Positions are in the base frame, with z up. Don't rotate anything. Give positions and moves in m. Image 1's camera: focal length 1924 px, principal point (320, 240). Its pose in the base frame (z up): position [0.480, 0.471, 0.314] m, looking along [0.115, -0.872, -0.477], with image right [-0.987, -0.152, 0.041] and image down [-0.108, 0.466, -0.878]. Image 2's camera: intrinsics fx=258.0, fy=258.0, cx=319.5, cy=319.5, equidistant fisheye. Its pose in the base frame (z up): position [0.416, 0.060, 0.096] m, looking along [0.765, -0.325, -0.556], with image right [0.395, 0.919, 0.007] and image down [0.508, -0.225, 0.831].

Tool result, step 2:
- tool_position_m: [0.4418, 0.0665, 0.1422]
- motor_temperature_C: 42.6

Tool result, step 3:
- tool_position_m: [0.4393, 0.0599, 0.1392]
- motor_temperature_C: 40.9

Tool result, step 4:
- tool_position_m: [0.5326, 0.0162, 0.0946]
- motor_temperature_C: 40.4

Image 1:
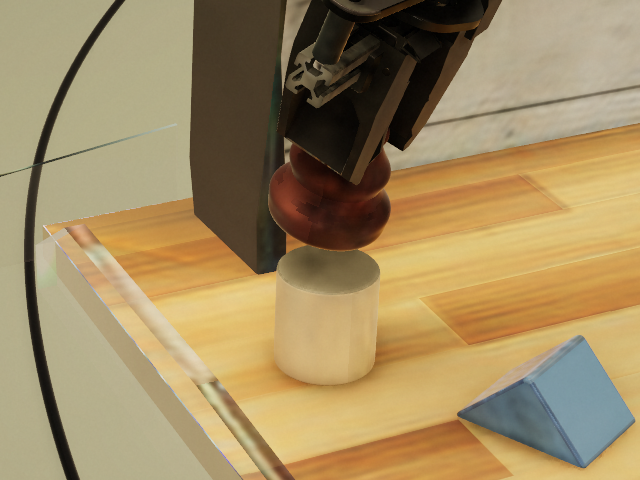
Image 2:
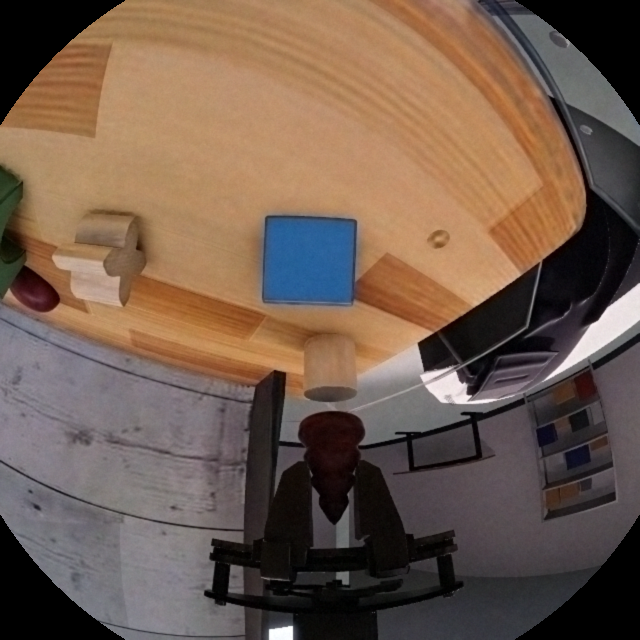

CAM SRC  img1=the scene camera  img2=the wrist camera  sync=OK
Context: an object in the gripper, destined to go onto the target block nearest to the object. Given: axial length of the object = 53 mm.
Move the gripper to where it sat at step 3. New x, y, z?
[0.4393, 0.0599, 0.1392]
